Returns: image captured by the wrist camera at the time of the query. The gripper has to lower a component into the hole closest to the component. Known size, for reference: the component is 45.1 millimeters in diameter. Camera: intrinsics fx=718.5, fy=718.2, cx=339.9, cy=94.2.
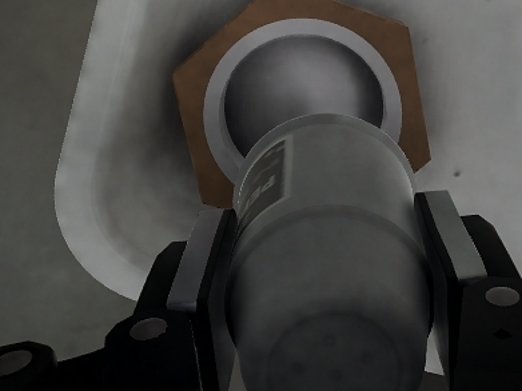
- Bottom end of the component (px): (325, 200)
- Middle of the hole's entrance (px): (303, 117)
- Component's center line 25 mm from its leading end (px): (327, 242)
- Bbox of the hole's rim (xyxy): [218, 34, 386, 197]
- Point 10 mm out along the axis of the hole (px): (302, 126)
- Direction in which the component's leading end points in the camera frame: [-0.03, -0.21, 0.98]
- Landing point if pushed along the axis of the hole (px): (325, 171)
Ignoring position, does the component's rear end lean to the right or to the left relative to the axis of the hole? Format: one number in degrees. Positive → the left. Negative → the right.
-1
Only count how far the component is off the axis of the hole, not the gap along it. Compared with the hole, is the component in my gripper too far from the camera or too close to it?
It's too far from the camera.
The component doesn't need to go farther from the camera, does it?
No, it doesn't.
